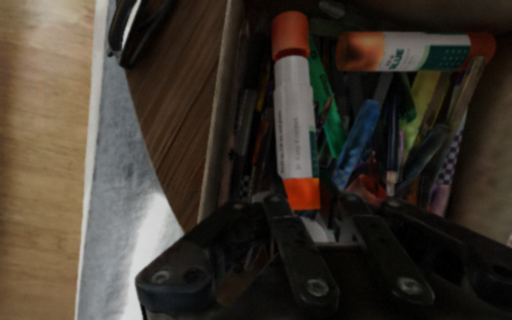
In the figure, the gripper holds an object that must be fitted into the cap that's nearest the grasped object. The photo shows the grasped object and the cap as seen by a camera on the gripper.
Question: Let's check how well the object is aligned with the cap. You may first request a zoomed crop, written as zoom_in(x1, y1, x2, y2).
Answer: zoom_in(200, 0, 410, 210)
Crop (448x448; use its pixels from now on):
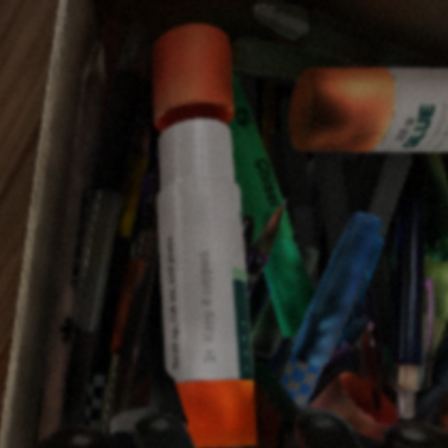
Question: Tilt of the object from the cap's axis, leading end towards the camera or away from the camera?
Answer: away
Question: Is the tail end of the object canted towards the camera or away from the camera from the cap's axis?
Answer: towards
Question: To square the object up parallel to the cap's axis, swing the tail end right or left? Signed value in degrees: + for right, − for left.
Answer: -1
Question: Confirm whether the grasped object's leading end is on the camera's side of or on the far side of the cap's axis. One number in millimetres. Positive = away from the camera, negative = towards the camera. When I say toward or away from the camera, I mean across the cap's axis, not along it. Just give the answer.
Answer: -3.1
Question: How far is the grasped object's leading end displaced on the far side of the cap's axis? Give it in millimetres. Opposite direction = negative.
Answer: -3.1
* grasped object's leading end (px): (194, 138)
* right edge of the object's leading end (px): (230, 134)
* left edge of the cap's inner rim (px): (157, 124)
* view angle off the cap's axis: 65°
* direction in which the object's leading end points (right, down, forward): [-0.04, -0.99, 0.14]
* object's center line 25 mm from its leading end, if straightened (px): (197, 214)
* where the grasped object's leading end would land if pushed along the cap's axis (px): (193, 116)
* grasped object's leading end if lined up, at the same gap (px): (194, 142)
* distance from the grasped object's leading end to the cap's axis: 3.1 mm
